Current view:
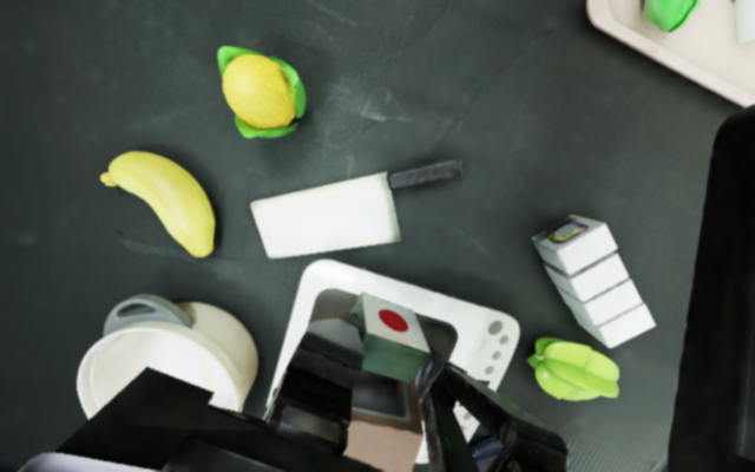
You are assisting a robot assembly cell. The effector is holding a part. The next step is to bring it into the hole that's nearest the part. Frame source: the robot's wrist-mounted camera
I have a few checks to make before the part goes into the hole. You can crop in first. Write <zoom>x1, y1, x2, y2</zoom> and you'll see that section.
<zoom>210, 242, 440, 472</zoom>
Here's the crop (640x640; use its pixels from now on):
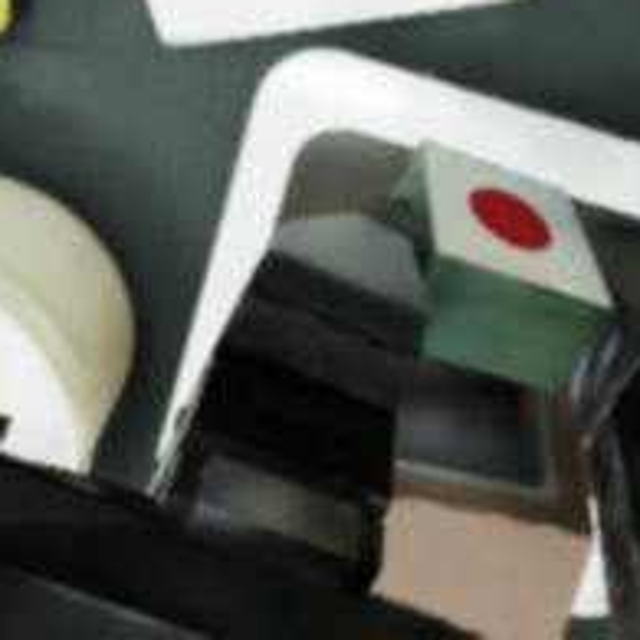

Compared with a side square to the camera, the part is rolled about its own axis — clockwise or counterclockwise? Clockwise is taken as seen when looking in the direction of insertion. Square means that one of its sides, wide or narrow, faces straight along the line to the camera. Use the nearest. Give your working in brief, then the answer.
Across its leading end, its midline runs from (378, 274) to (541, 325)
Square to the camera, that would run from (386, 249) to (541, 353)
So it's rolled about 27° counterclockwise
Answer: Counterclockwise

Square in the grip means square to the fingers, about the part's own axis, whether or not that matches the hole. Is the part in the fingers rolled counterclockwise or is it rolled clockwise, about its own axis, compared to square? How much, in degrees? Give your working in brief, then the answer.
Across its leading end, its midline runs from (378, 274) to (541, 325)
Square in the fingers, that would run from (379, 264) to (543, 335)
So it's rolled about 9° counterclockwise
Answer: Counterclockwise, 9°

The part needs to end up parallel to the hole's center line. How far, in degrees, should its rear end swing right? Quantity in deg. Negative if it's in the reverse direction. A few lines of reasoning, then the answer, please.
Leading end at (462, 300)
20 mm back along its center line: (506, 224)
If it were straight, that would be at (486, 215)
The difference has a component of 22.6 px right
At about 5.05 px/mm, that's 22.6 / 5.05 = 4.5 mm
Its rear end leans asin(4.5 / 20) = 13° that way, so its leading end points left
Answer: -13

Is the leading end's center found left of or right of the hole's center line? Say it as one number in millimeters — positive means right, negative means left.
-4.5

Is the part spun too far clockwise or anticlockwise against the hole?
anticlockwise

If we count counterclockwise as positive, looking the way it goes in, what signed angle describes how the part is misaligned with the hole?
9°

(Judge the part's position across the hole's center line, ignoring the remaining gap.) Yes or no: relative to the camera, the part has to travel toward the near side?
No

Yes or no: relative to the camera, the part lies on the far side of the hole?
No
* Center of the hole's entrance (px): (456, 400)
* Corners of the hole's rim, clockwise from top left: (382, 326), (532, 359), (546, 490), (361, 451)
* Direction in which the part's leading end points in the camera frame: [-0.44, 0.86, 0.26]
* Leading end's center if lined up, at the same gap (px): (489, 283)
